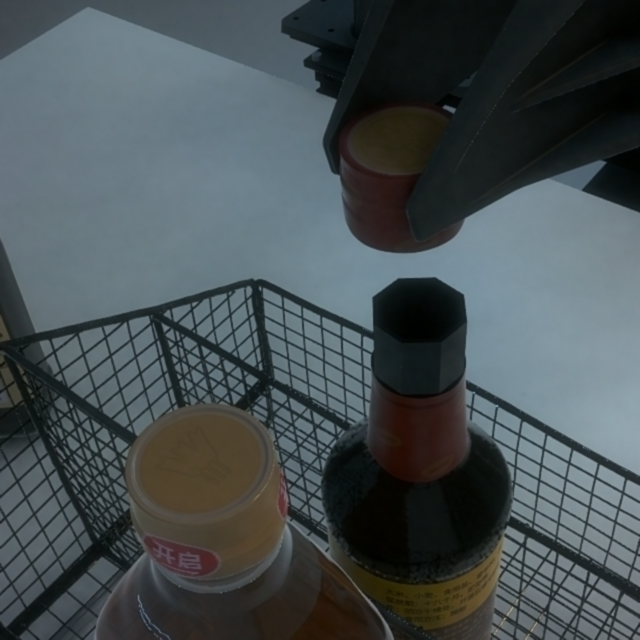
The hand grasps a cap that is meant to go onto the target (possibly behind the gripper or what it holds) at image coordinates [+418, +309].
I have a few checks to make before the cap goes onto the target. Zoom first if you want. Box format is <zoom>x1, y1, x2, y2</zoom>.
<zoom>240, 90, 560, 410</zoom>
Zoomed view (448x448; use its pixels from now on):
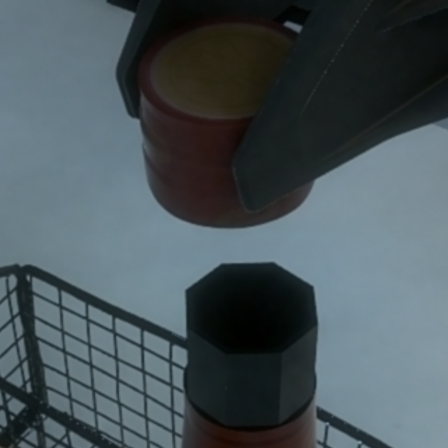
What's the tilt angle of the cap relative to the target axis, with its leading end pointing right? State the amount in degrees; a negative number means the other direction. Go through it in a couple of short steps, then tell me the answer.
Leading end at [231, 176]
20 mm back along its center line: [229, 89]
If it were straight, that would be at [232, 86]
The difference has a component of 2.5 px left
At about 5.77 px/mm, that's 2.5 / 5.77 = 0.4 mm
Its rear end leans asin(0.4 / 20) = 1° that way, so its leading end points right
=> 1
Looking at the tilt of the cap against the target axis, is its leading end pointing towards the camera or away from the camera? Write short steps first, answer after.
If it were straight, the cap would be seen about 51° from end-on
It's seen about 48° from end-on
Its rear end leans 51 - 48 = 3° towards the camera, so its leading end points away from the camera
=> away
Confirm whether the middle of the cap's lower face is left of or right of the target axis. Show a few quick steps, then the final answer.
Leading end at [231, 176], target at [250, 306]
Gap along the axis ≈ 26.0 mm
Pushed straight on, it lands at [231, 278]
Its miss has a component of 18.9 px left
Scale that way ≈ 5.13 px/mm
Offset = 18.9 / 5.13 = 3.7 mm
=> left
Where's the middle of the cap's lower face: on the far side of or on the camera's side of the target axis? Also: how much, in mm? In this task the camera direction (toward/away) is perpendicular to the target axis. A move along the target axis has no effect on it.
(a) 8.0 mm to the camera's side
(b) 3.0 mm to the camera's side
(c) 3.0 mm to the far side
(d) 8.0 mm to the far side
d
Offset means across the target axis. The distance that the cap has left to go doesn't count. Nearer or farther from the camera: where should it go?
nearer
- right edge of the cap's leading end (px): [318, 174]
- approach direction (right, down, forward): [0.06, 0.70, 0.71]
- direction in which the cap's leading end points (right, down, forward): [0.08, 0.68, 0.73]
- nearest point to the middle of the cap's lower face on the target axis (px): [251, 204]
